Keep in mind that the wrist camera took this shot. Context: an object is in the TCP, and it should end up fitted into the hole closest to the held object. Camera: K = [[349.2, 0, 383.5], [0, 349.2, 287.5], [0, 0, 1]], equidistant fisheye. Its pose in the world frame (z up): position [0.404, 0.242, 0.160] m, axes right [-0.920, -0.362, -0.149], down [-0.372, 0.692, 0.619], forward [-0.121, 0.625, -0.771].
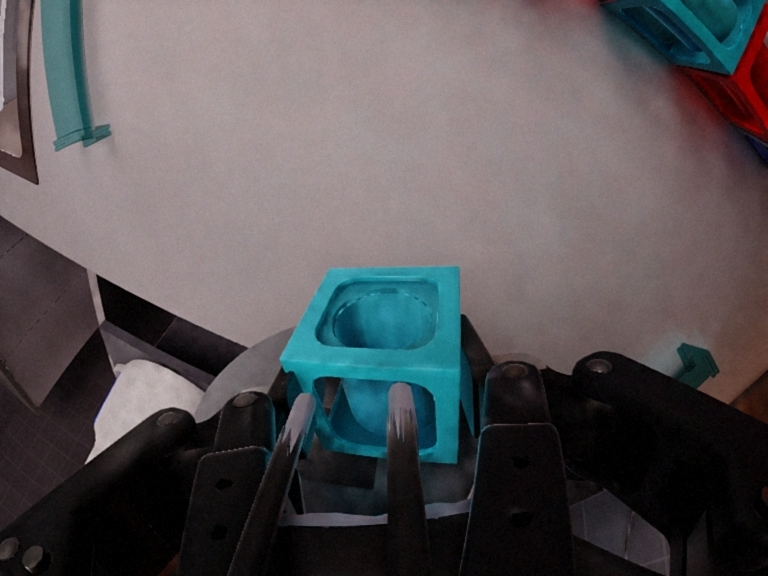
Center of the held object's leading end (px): [397, 405]
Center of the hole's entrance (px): [320, 423]
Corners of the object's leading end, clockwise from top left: [353, 358], [460, 360], [457, 464], [322, 453]
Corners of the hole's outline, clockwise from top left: [282, 371], [389, 375], [373, 489], [246, 470]
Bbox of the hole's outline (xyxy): [246, 371, 389, 489]
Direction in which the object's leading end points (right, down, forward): [0.14, 0.83, 0.54]
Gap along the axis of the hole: 3 mm
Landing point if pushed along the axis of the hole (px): [398, 409]
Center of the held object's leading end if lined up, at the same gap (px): [318, 419]
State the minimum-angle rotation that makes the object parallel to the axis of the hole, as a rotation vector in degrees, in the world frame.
[-4, -2, -2]
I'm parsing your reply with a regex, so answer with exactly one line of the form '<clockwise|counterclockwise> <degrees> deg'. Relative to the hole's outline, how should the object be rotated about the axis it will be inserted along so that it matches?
counterclockwise 3 deg
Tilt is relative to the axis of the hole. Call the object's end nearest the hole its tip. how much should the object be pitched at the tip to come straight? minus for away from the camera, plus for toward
-4°
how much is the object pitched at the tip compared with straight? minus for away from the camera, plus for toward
+4°
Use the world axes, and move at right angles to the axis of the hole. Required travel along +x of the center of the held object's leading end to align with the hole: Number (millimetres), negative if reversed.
25
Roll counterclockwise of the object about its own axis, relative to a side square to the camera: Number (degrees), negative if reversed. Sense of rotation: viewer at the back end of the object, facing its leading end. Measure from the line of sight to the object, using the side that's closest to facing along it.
-17
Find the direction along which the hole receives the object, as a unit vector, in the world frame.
[-0.48, 0.88, 0.00]
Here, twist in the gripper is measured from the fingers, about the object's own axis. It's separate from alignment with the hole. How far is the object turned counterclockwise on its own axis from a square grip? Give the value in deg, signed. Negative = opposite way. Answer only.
-12
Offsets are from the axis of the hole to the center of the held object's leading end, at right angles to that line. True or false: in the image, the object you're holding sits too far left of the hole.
False
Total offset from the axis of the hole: 29 mm
